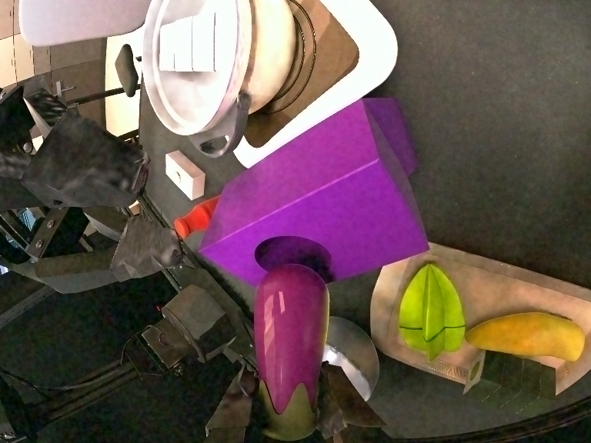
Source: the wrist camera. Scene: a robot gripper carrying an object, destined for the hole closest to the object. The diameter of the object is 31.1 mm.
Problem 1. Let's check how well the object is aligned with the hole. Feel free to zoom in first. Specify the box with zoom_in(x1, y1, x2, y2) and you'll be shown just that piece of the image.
zoom_in(160, 143, 460, 443)
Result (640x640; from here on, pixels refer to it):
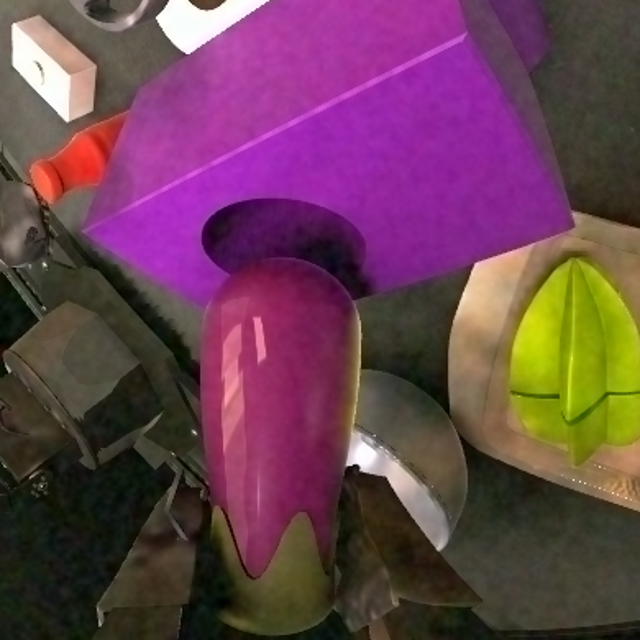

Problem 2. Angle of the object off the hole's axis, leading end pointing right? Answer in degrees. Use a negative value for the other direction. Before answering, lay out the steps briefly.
Leading end at (284, 261)
50 mm back along its center line: (274, 510)
If it were straight, that would be at (254, 509)
The difference has a component of 20.8 px right
At about 5.74 px/mm, that's 20.8 / 5.74 = 3.6 mm
Its rear end leans asin(3.6 / 50) = 4° that way, so its leading end points left
Answer: -4

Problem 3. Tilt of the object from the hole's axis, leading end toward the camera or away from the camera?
toward

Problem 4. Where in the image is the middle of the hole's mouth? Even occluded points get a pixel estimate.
(283, 250)

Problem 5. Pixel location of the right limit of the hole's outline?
(365, 259)

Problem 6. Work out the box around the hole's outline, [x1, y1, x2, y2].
[201, 198, 366, 290]

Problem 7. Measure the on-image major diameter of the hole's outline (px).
166 px

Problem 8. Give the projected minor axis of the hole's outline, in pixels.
91 px

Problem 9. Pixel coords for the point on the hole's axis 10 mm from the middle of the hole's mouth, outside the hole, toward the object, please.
(278, 291)

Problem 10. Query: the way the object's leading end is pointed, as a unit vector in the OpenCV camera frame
[0.03, -0.87, 0.49]

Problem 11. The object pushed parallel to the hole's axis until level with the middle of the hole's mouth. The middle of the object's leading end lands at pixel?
(285, 250)

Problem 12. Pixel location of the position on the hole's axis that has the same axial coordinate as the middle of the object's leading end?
(282, 261)
